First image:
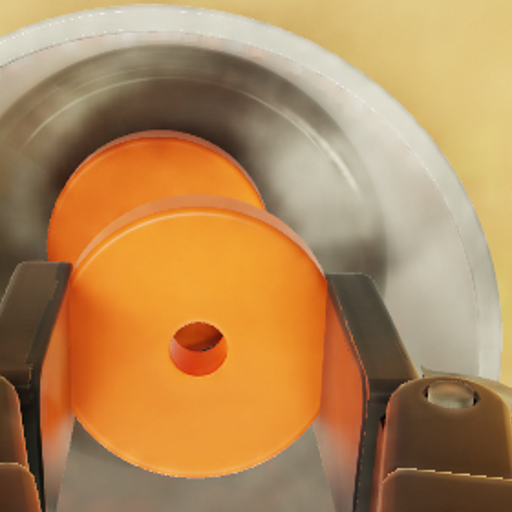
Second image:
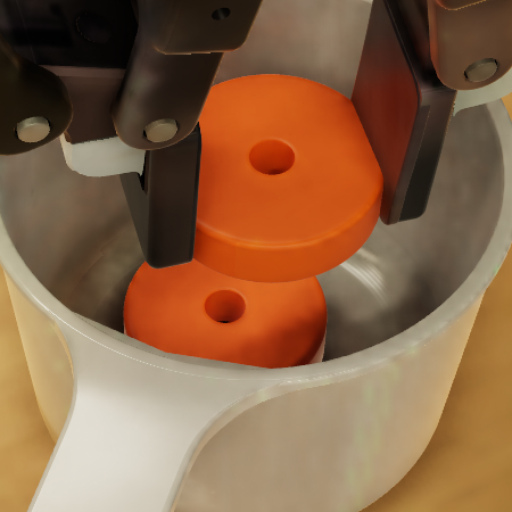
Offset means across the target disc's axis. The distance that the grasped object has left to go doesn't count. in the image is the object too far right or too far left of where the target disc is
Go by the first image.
too far right
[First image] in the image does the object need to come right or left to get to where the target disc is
left
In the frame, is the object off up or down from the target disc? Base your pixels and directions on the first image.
down
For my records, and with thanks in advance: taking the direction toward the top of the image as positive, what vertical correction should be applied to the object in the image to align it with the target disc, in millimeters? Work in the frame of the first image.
+2.8 mm
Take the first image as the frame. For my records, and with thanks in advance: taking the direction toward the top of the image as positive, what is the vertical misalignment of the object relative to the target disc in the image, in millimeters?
-2.8 mm
